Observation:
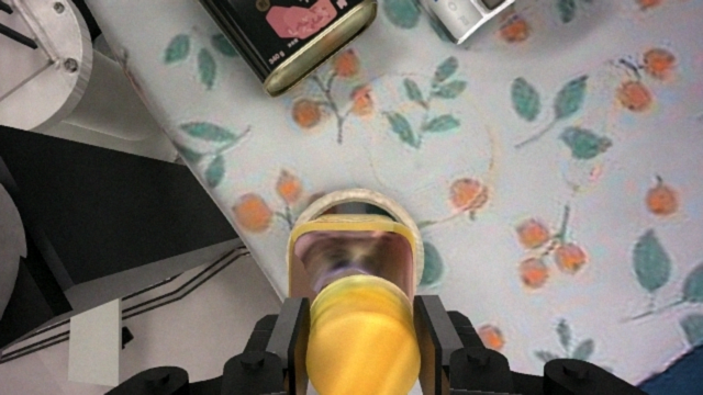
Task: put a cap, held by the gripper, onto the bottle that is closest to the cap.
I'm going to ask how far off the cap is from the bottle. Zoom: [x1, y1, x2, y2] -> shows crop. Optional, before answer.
[270, 215, 450, 395]
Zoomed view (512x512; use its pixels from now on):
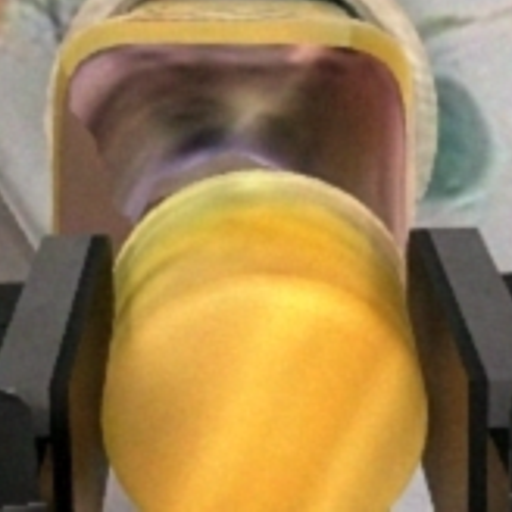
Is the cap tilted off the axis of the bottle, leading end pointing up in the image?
Yes
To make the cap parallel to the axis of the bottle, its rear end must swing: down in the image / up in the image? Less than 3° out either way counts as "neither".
Up
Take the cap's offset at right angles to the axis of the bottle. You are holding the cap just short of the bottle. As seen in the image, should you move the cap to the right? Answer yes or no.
No
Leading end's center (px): (260, 308)
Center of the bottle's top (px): (228, 288)
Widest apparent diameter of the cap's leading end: 305 px
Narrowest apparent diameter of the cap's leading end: 270 px
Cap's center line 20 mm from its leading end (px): (265, 417)
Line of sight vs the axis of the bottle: 12°
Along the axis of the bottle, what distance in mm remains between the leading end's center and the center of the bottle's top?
Hard to tell when looking along the axis: probably 1 to 19 mm. A look from the side would help.
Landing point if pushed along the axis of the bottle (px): (259, 289)
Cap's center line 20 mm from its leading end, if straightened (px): (262, 357)
